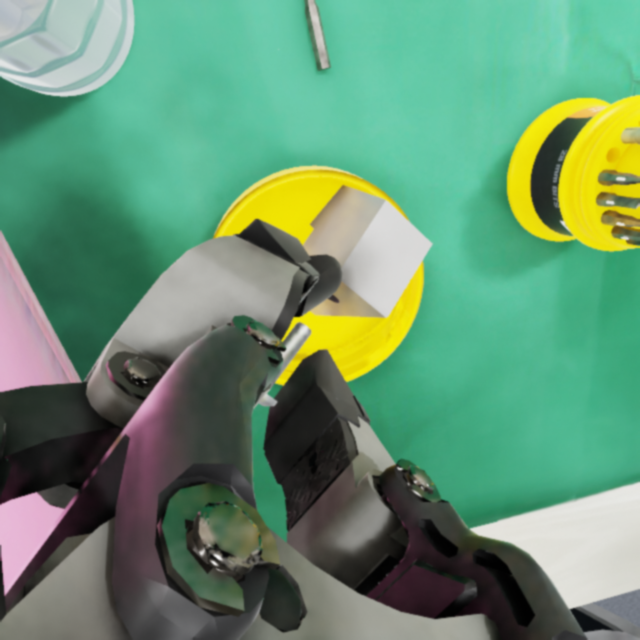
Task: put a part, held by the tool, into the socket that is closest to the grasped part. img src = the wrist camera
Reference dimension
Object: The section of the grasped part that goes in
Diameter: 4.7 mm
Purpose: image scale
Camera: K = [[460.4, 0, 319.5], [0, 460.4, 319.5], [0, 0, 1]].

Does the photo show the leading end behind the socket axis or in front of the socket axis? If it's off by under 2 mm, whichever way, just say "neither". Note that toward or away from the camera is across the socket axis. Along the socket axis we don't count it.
in front
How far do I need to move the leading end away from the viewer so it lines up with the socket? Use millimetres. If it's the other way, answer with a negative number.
4.6
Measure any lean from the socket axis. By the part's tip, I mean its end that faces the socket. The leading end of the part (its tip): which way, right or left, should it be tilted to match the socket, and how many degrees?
Left, 4°
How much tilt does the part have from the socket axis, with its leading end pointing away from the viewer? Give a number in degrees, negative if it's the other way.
-1
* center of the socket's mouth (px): (329,296)
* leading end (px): (305,326)
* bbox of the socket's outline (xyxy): [320, 289, 339, 302]
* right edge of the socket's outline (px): (339,302)
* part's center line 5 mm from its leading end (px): (294,341)
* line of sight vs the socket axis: 75°
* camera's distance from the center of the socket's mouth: 12.8 cm
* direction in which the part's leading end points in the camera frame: [0.58, -0.79, 0.19]
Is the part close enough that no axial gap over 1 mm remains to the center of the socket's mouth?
no
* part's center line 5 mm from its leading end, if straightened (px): (295,342)
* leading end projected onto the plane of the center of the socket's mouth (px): (329,290)
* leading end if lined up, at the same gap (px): (307,331)
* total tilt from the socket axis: 4°
